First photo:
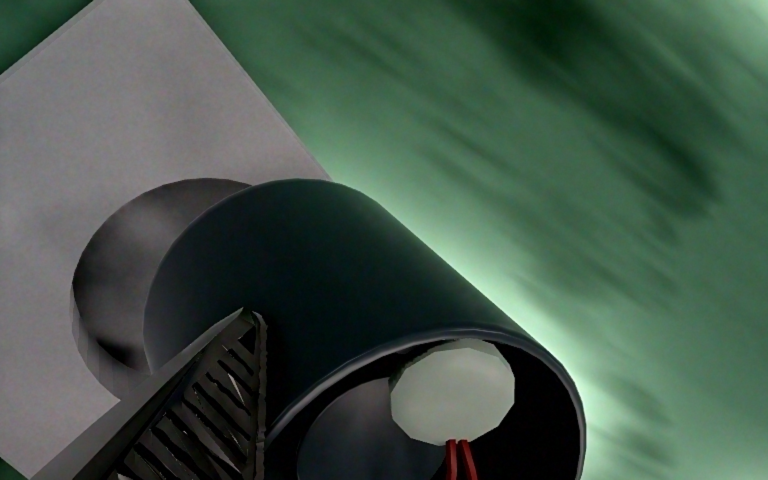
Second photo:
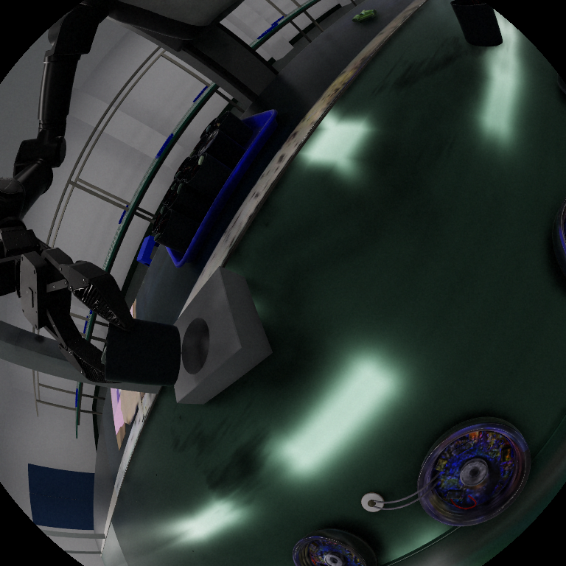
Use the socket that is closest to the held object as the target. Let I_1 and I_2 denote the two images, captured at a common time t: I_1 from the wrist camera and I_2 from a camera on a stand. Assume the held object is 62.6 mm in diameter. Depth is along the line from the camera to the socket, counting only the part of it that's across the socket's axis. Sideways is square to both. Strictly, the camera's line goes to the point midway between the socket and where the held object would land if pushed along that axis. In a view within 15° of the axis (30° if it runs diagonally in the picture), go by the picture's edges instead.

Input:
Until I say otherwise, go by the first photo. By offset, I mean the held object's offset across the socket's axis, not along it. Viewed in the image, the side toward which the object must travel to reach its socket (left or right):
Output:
Left
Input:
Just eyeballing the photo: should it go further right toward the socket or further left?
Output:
It should go further left.
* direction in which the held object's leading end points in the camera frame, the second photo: [0.75, 0.21, 0.62]
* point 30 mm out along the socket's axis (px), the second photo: [169, 340]
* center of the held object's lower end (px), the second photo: [173, 355]
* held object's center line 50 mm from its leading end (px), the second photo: [125, 349]
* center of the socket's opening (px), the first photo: [206, 304]
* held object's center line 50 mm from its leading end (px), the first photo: [371, 438]
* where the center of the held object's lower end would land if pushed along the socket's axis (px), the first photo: [263, 272]
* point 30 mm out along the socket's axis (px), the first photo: [223, 350]
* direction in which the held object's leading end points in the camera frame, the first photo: [-0.40, -0.38, 0.84]
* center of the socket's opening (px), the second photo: [194, 345]
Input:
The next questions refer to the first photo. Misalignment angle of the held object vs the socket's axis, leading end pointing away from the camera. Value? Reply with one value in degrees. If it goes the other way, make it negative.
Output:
-9
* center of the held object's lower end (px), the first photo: [285, 307]
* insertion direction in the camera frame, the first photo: [-0.32, -0.26, 0.91]
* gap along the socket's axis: 26 mm
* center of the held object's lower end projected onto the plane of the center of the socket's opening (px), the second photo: [194, 359]
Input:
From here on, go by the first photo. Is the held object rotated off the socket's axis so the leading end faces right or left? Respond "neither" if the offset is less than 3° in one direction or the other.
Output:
neither
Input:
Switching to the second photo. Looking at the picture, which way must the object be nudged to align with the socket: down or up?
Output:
Up
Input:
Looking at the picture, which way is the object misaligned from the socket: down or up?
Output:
Down
